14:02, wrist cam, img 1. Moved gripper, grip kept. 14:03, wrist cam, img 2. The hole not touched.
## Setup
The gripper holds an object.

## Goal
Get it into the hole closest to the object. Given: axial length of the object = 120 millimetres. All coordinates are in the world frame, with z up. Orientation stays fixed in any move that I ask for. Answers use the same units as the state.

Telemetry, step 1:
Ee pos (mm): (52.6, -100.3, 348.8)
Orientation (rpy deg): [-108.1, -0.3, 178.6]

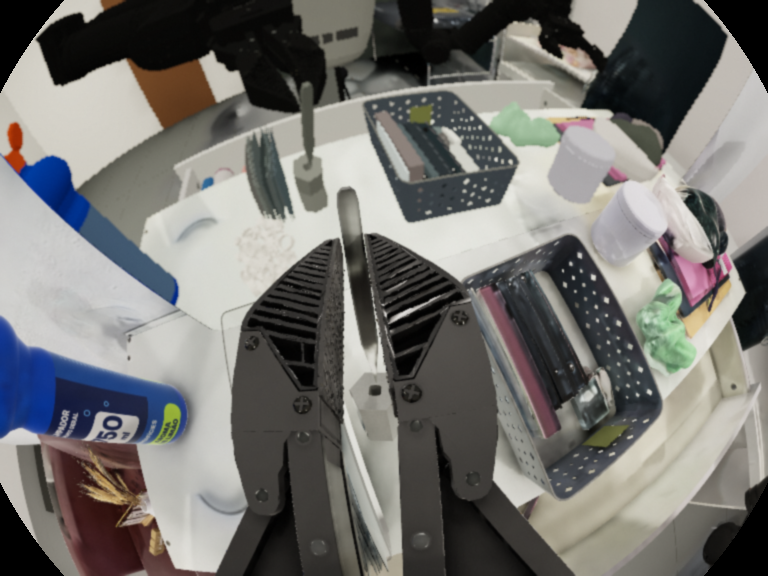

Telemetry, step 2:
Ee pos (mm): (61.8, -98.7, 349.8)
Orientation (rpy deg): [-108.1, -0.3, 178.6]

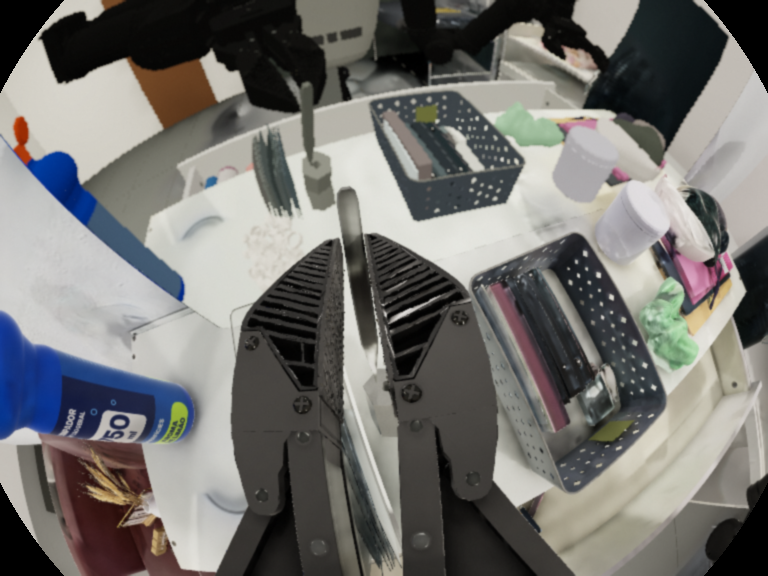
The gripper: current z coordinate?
349.8
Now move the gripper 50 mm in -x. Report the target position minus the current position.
(-50.0, 0.0, 0.0)
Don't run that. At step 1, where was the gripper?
(52.6, -100.3, 348.8)
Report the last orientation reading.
[-108.1, -0.3, 178.6]
